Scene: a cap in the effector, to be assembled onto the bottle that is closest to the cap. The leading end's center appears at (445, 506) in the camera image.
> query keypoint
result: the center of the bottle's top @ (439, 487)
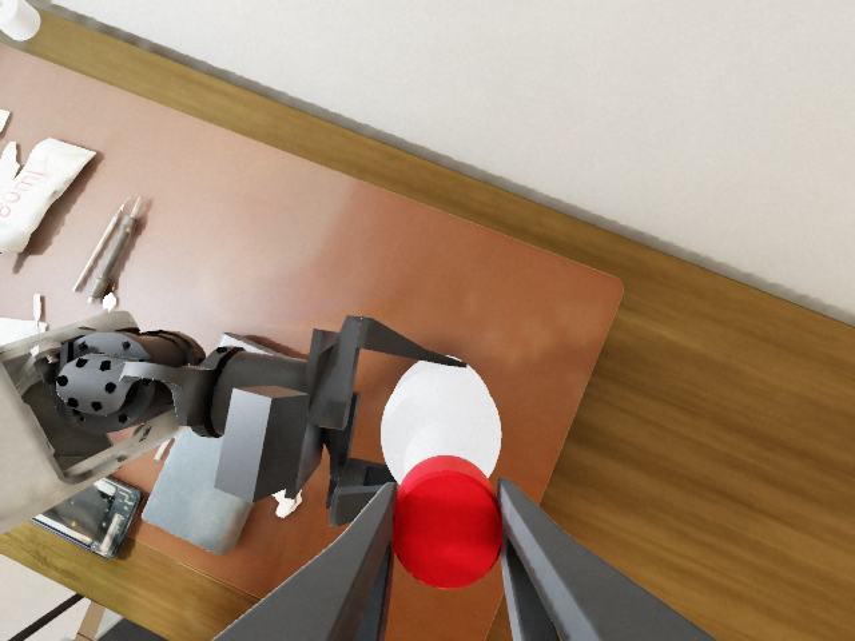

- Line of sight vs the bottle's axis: 21°
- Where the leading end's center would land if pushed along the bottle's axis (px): (445, 477)
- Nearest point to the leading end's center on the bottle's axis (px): (439, 518)
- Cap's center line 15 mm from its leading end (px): (447, 530)
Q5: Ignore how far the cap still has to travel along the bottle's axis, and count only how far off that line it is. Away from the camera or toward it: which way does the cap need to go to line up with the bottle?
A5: away
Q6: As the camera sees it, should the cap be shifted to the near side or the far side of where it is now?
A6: the far side
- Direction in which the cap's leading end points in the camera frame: [0.02, 0.09, 1.00]
